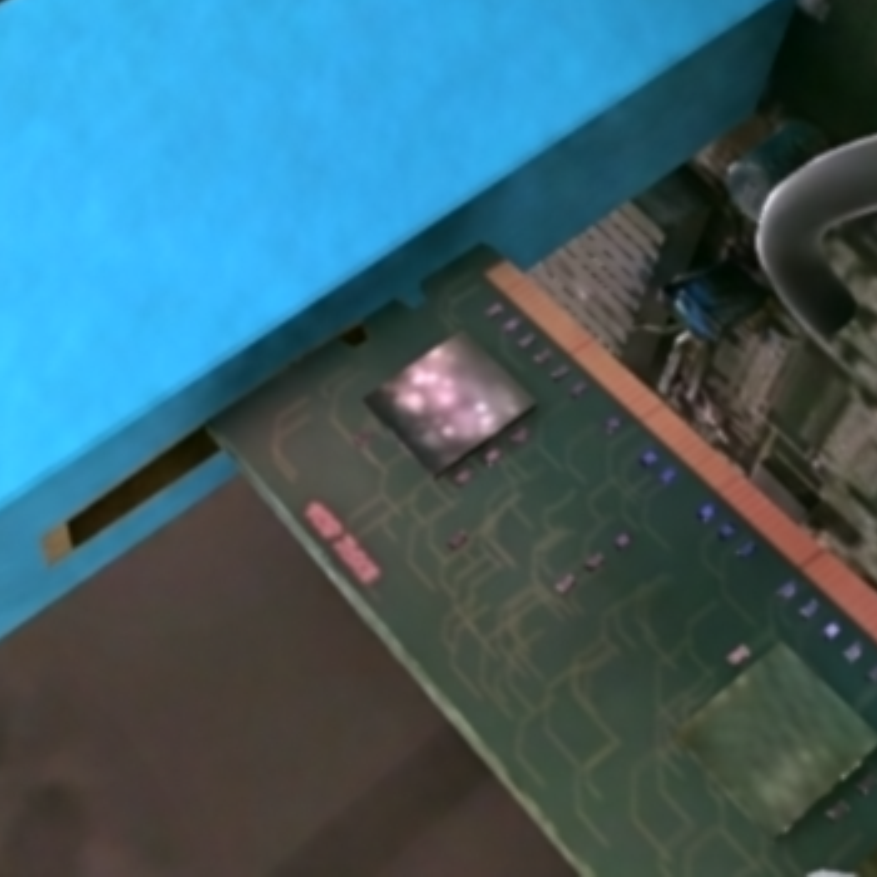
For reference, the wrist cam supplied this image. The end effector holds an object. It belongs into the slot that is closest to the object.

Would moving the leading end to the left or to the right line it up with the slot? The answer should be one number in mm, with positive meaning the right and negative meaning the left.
-13.1
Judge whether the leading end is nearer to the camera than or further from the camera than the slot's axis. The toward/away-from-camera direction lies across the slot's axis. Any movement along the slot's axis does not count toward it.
nearer
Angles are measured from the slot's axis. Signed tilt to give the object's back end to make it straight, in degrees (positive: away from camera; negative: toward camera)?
+7°
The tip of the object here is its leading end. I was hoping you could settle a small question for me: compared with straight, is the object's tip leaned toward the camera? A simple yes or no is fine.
No
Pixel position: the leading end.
(350, 330)
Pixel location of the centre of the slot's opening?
(233, 423)
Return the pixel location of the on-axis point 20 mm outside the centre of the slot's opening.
(376, 595)
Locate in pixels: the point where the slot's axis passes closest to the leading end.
(246, 439)
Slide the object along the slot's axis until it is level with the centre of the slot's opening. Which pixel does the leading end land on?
(336, 314)
